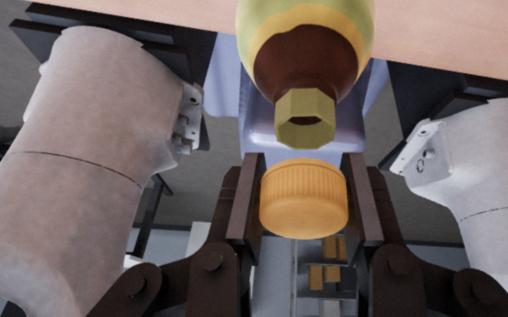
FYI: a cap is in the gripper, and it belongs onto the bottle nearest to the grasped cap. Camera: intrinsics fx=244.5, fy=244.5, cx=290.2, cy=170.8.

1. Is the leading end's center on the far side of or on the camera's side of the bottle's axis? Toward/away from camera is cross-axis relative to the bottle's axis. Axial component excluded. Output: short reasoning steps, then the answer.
Leading end at (303, 183), bottle at (304, 133)
Gap along the axis ≈ 21.9 mm
Pushed straight on, it lands at (303, 136)
Its miss has a component of 2.8 px away from the camera
Scale that way ≈ 1.41 px/mm
Offset = 2.8 / 1.41 = 2.0 mm
=> far side

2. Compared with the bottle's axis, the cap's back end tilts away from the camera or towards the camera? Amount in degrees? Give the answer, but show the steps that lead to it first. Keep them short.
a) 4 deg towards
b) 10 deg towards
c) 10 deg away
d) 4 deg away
Leading end at (303, 183)
10 mm back along its center line: (303, 206)
If it were straight, that would be at (302, 208)
The difference has a component of 1.7 px towards the camera
At about 0.92 px/mm, that's 1.7 / 0.92 = 1.8 mm
Its back end leans asin(1.8 / 10) = 10° that way, so its leading end points away from the camera
=> b

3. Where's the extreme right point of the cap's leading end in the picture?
(345, 183)

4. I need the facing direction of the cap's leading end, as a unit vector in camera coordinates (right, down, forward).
[0.03, -0.79, 0.62]

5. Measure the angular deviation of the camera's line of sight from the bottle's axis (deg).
54

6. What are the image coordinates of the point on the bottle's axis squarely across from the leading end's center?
(304, 181)

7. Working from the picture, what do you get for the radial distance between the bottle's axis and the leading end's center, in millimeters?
2.1
